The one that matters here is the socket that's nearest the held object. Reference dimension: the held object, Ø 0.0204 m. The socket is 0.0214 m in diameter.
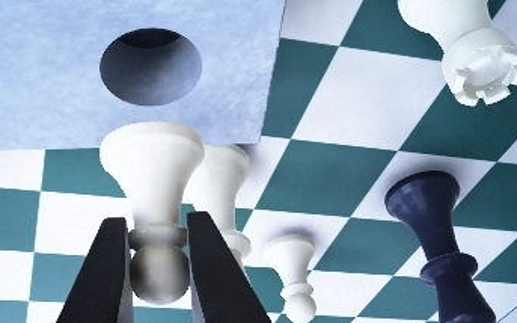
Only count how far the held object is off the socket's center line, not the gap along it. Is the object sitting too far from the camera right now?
Yes
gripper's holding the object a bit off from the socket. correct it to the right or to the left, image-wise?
to the right
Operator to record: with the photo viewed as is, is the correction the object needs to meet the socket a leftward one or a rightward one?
Rightward
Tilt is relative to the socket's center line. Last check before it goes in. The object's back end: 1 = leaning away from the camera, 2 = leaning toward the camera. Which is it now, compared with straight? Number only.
1
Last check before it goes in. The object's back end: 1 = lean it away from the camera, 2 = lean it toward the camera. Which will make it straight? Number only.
2
